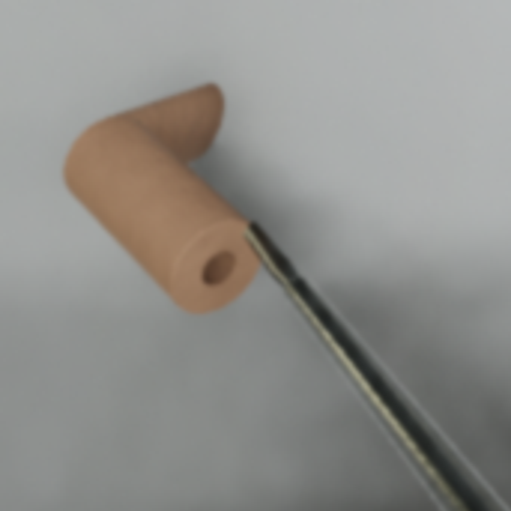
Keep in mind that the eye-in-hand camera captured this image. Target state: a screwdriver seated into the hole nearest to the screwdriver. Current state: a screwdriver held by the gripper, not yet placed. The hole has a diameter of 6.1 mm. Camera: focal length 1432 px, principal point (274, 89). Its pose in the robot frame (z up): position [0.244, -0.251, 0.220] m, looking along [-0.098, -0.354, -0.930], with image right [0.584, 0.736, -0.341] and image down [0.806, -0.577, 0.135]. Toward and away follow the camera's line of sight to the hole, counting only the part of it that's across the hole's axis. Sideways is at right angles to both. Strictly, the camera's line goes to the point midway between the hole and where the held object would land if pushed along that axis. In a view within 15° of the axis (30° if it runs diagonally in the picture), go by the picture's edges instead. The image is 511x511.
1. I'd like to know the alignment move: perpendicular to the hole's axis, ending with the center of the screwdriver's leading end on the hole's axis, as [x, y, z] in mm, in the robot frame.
[4.1, -7.6, -0.2]
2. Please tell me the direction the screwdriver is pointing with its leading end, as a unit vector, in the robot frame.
[-0.82, -0.28, -0.50]
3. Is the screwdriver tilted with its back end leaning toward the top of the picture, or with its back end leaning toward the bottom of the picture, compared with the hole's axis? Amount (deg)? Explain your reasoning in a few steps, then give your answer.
Leading end at (248, 227)
50 mm back along its center line: (447, 474)
If it were straight, that would be at (472, 434)
The difference has a component of 46.1 px toward the bottom of the picture
At about 7.97 px/mm, that's 46.1 / 7.97 = 5.8 mm
Its back end leans asin(5.8 / 50) = 7° that way, so its leading end points toward the top of the picture
=> down, 7°
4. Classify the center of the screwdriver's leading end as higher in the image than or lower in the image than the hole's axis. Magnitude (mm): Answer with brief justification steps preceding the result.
Leading end at (248, 227), hole at (218, 268)
Gap along the axis ≈ 2.5 mm
Pushed straight in, it lands at (239, 219)
Its miss has a component of 49.6 px toward the top of the picture
Scale that way ≈ 6.64 px/mm
Offset = 49.6 / 6.64 = 7.5 mm
=> higher, 7.5 mm
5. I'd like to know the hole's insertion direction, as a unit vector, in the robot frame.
[-0.77, -0.40, -0.50]
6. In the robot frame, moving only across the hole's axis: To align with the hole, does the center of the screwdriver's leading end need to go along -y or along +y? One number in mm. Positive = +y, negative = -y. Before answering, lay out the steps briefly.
Move toward the bottom of the picture ≈ 7.5 mm, along [0.19, -0.89, 0.42]
Move to the far side ≈ 4.4 mm, along [0.61, -0.23, -0.76]
y: 7.5 × -0.89 + 4.4 × -0.23 = -7.7 mm
=> -7.7
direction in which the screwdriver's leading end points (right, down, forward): [-0.52, -0.56, 0.65]
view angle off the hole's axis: 50°
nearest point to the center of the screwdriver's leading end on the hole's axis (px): (227, 277)
